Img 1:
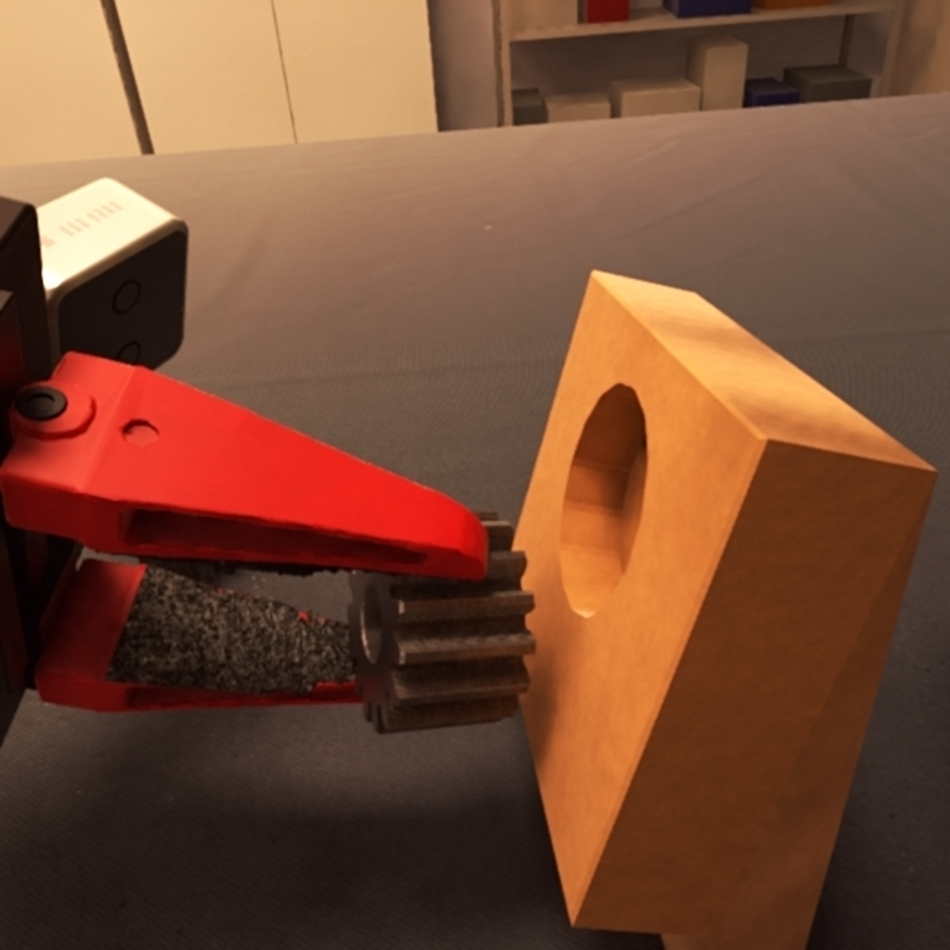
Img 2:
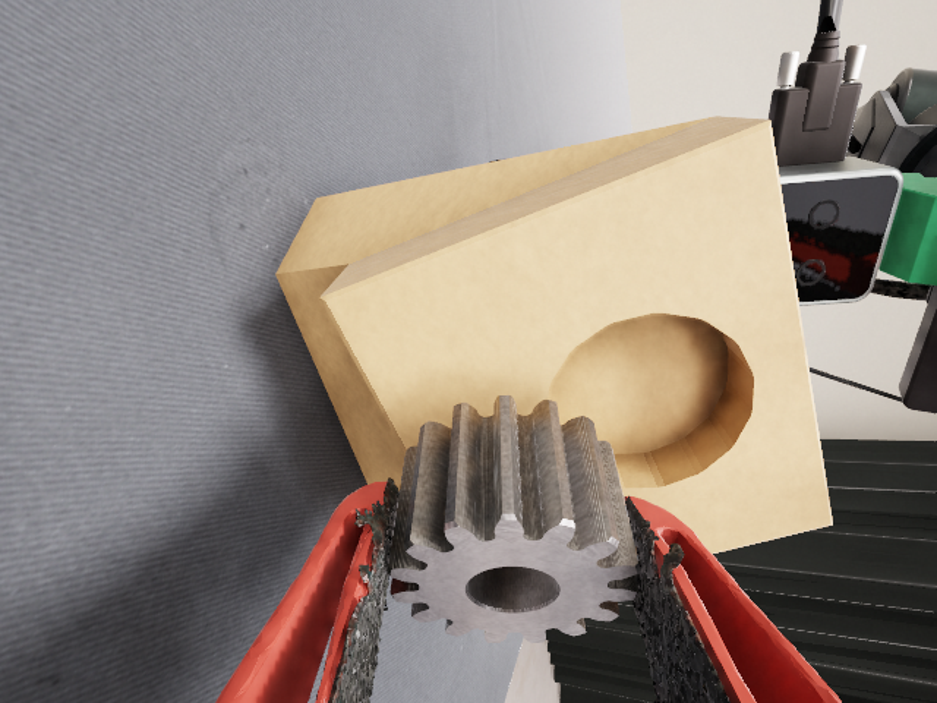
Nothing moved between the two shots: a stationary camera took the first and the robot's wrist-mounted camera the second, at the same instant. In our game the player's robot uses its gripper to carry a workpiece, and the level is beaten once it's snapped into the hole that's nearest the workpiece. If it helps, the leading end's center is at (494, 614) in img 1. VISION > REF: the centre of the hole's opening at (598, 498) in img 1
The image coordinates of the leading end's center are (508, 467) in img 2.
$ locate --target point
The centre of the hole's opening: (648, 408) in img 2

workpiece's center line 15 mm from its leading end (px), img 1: (423, 618)
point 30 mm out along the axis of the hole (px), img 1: (442, 471)
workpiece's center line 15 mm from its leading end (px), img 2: (510, 534)
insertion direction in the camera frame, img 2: [0.04, -0.43, 0.90]
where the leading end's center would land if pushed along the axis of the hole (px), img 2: (506, 434)
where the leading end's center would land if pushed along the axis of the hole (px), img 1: (550, 622)

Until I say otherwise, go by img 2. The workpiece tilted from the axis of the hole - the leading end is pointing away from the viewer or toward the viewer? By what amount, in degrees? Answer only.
toward, 13 degrees

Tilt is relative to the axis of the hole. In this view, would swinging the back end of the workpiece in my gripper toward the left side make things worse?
Yes

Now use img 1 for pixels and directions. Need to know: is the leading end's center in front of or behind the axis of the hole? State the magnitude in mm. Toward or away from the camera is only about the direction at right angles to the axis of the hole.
behind, 18.4 mm

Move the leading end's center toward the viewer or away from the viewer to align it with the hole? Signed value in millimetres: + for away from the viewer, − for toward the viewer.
-18.4
